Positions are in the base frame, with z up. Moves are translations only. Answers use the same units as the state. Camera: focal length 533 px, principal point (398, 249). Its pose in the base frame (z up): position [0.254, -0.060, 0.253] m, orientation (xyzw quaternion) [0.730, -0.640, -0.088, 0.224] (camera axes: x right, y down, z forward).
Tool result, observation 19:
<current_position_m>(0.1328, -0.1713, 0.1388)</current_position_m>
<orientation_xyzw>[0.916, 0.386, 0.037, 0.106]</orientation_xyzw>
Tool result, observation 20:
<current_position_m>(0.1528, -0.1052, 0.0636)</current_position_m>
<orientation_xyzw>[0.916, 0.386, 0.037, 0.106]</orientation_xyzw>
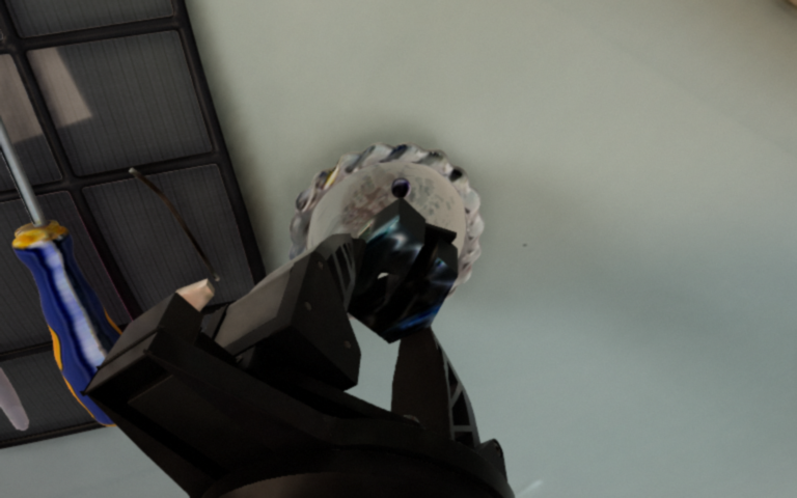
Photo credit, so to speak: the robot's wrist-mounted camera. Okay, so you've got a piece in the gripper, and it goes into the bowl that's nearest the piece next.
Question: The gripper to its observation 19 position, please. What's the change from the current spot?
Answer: (-0.0200, -0.0661, 0.0752)
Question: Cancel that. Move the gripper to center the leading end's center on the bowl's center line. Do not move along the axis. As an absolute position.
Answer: (0.1525, -0.1043, 0.0636)
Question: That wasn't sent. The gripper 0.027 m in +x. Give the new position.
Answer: (0.1798, -0.1052, 0.0636)
